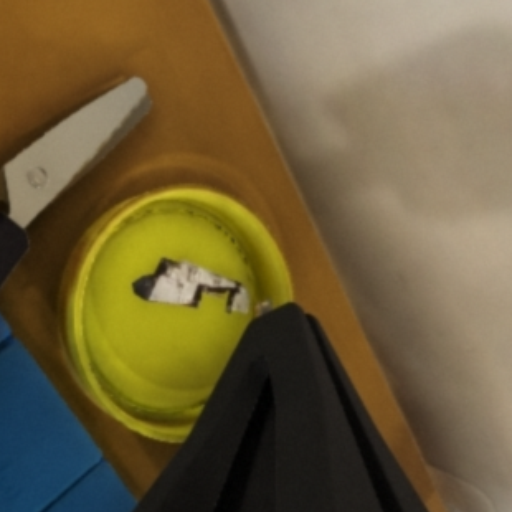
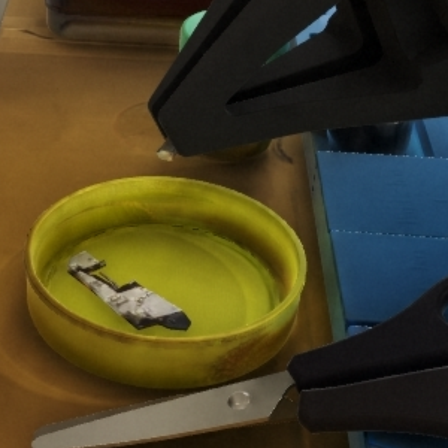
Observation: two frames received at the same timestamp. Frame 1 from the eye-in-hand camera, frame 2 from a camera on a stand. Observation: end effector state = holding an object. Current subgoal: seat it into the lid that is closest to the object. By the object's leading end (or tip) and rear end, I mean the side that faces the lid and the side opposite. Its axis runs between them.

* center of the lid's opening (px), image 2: (165, 250)
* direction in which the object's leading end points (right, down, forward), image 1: [-0.58, -0.10, 0.81]
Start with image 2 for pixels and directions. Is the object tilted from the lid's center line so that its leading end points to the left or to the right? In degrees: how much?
0 degrees
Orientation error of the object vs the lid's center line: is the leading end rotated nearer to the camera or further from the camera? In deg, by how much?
1 degree nearer
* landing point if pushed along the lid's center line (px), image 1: (197, 310)
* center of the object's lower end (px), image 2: (169, 154)
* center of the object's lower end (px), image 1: (262, 316)
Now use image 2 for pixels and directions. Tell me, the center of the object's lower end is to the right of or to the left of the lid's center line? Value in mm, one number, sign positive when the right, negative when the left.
-1
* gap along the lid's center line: 30 mm
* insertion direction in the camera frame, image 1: [-0.58, -0.09, 0.81]
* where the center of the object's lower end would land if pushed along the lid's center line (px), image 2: (162, 253)
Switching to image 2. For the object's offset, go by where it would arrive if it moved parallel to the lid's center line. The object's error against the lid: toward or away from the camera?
Toward
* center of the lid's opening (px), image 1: (198, 315)
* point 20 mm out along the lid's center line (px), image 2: (169, 185)
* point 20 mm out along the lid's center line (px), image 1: (239, 320)
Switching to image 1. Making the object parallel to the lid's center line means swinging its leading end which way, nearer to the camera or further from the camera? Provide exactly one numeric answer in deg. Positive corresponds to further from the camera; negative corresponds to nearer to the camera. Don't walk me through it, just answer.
0
